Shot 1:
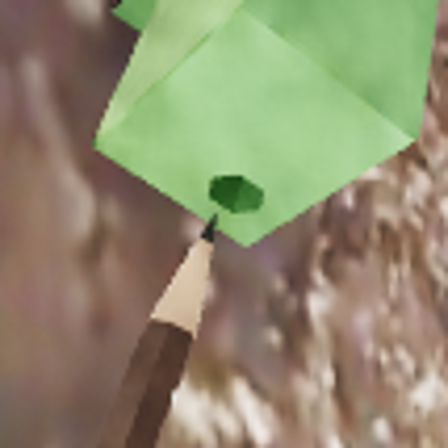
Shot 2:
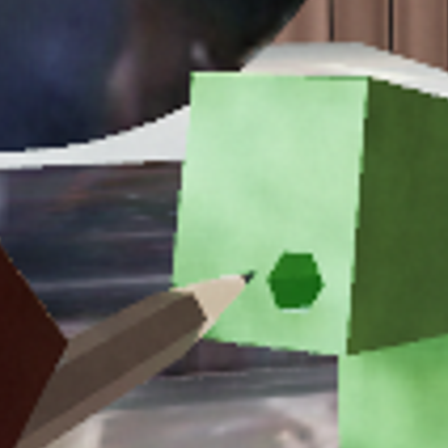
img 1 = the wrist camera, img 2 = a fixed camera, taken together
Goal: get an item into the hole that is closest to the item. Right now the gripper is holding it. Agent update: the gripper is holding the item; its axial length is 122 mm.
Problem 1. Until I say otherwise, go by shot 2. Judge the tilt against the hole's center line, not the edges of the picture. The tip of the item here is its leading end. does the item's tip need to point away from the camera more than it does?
no
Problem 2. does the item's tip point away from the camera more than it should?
yes
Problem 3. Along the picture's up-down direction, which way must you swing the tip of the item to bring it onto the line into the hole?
Downward
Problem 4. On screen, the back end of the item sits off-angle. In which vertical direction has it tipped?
Down
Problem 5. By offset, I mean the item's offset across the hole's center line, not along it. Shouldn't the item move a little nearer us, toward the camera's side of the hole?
Yes
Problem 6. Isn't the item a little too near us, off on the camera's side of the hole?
No
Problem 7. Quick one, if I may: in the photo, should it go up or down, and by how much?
Down, 1.4 mm
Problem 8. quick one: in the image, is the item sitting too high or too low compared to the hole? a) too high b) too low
a
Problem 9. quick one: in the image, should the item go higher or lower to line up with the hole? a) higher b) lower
b
